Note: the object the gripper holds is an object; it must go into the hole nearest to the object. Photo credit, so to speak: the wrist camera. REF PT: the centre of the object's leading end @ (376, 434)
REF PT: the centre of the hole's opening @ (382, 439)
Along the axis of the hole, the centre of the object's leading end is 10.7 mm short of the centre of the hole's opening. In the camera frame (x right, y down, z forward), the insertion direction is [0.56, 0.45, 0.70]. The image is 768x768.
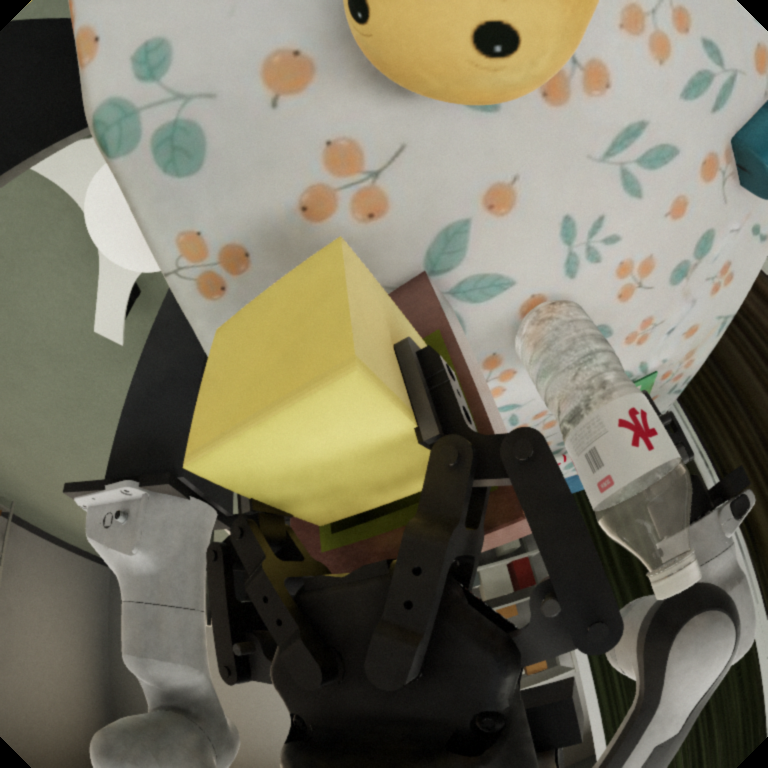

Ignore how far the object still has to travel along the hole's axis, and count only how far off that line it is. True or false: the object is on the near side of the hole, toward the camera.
True

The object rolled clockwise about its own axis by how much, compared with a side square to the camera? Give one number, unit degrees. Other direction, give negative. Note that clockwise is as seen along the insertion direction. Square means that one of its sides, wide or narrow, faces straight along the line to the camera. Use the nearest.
+36
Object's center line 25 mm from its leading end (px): (342, 408)
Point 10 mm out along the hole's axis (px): (369, 432)
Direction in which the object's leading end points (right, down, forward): [0.53, 0.51, 0.68]
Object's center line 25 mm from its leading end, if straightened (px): (340, 412)
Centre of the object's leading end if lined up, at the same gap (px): (368, 431)
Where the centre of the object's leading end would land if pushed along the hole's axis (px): (389, 441)
